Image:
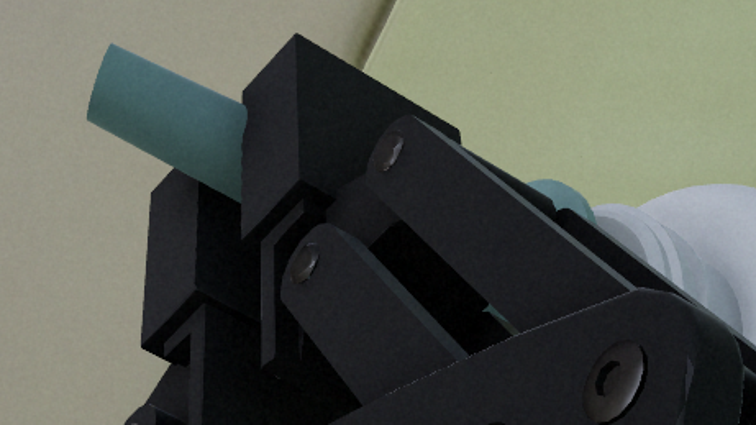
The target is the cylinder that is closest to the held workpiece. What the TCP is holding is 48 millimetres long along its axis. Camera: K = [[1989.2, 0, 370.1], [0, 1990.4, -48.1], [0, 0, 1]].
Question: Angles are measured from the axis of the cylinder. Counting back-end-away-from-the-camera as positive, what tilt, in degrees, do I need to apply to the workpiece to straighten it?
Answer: -4 degrees

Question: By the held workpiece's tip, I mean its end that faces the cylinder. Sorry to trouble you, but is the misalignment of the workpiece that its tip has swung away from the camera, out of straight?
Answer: No

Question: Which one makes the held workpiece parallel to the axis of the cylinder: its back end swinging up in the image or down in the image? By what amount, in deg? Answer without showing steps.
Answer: up, 4°

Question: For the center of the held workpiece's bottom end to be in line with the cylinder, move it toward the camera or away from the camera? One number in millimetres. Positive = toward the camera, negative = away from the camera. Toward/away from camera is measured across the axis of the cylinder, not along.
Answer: 0.2
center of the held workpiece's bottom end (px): (518, 291)
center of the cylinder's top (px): (562, 317)
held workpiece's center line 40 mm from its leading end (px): (163, 113)

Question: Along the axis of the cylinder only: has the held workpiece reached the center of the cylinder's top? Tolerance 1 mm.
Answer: no
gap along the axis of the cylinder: 5.9 mm
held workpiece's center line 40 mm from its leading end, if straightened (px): (191, 92)
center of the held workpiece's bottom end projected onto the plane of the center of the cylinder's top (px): (561, 317)
